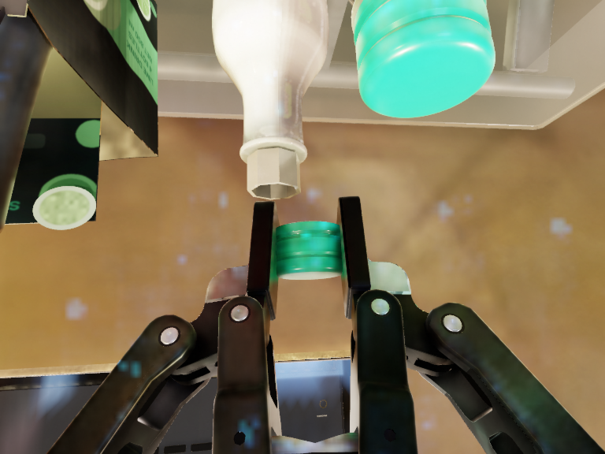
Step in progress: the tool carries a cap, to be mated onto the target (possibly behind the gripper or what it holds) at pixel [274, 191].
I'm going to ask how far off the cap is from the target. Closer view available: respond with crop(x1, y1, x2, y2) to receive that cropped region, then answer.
crop(200, 120, 390, 310)
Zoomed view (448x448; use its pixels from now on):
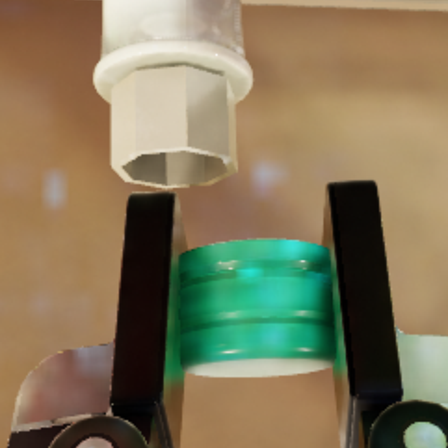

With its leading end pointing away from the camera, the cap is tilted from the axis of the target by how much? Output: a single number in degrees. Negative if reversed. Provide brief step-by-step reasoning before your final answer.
If it were straight, the cap would be seen about 77° from end-on
It's seen about 76° from end-on
Its tail end leans 77 - 76 = 1° closer to the camera, so its leading end points farther from the camera
Answer: 1

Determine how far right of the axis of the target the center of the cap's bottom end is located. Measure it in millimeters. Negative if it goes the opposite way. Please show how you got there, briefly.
Leading end at (254, 260), target at (175, 169)
Gap along the axis ≈ 15.9 mm
Pushed straight on, it lands at (250, 162)
Its miss has a component of 75.4 px right
Scale that way ≈ 6.25 px/mm
Offset = 75.4 / 6.25 = 12.1 mm
Answer: 12.1

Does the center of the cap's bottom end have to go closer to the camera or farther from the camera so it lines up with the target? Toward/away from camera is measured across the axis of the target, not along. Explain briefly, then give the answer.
Leading end at (254, 260), target at (175, 169)
Gap along the axis ≈ 15.9 mm
Pushed straight on, it lands at (250, 162)
Its miss has a component of 4.4 px closer to the camera
Scale that way ≈ 2.06 px/mm
Offset = 4.4 / 2.06 = 2.1 mm
Answer: farther

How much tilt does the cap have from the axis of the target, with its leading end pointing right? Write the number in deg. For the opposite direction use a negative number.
0
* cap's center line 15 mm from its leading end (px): (258, 357)
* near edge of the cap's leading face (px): (257, 237)
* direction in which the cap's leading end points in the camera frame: [-0.04, -0.97, 0.26]
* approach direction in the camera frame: [-0.04, -0.97, 0.23]
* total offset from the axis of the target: 12.3 mm
